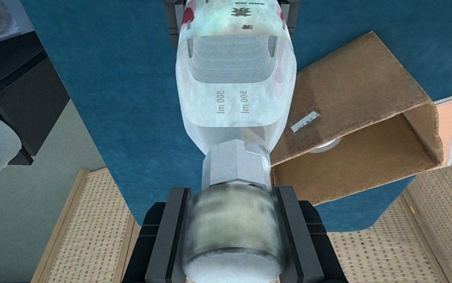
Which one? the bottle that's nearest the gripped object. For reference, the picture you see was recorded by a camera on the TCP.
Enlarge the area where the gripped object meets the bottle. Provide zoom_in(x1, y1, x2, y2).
zoom_in(140, 110, 310, 280)
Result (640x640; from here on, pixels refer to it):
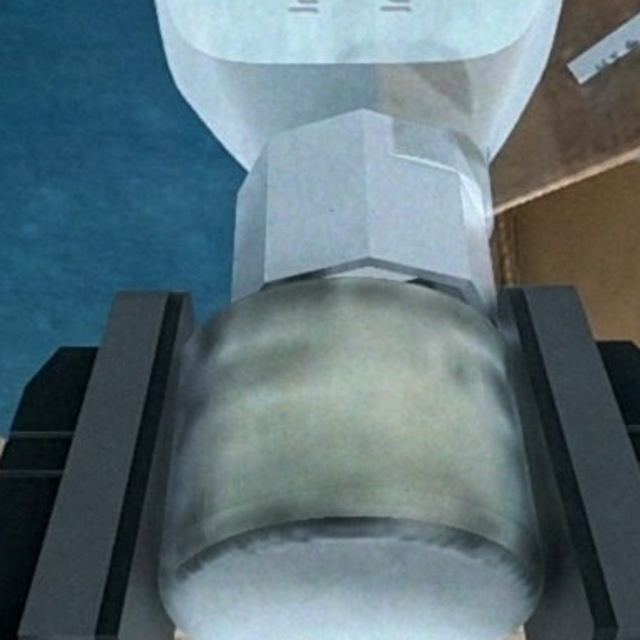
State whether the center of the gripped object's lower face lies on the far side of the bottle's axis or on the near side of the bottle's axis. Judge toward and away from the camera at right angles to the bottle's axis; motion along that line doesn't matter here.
far side
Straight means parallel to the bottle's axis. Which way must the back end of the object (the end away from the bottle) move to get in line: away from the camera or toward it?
Away from the camera
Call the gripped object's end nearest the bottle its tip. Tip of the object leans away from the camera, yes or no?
Yes
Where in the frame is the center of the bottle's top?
[365, 335]
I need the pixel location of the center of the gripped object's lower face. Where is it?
[345, 381]
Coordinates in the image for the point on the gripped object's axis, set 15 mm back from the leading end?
[349, 535]
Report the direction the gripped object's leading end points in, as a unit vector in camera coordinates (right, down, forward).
[-0.01, -0.68, 0.74]
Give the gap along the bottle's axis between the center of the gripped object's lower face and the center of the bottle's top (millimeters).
4.0
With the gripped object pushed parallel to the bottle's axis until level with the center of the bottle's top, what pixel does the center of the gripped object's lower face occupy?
[344, 344]
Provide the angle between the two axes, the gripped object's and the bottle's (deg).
5
